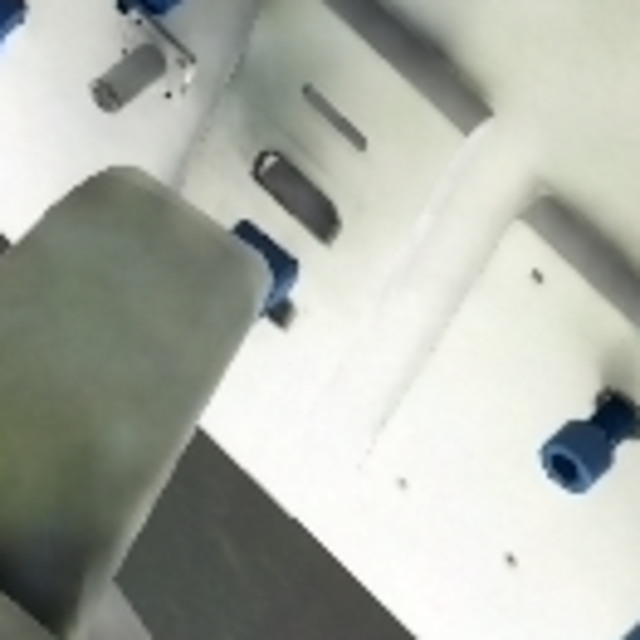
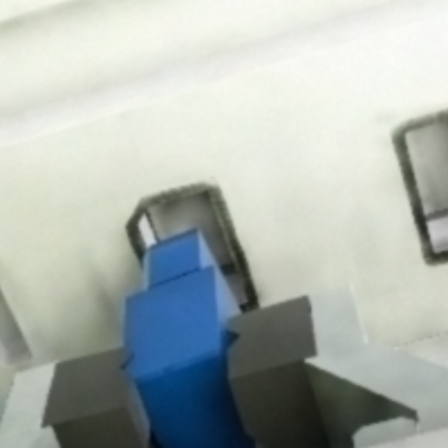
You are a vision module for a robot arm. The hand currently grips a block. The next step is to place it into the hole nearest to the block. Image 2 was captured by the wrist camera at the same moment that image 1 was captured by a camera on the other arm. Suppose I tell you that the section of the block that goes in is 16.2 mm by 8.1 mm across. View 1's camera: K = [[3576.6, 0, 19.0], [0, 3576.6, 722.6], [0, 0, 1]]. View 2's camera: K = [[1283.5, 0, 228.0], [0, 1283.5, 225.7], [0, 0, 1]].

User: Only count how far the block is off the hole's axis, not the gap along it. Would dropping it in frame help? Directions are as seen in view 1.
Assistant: No
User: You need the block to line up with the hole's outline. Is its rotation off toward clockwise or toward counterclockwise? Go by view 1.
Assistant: It's off toward counterclockwise.
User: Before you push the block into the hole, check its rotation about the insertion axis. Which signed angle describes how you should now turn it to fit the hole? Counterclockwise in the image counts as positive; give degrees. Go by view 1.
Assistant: -6°
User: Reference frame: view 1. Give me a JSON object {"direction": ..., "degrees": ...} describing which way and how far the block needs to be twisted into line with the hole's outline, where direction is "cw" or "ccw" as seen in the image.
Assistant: {"direction": "cw", "degrees": 6}
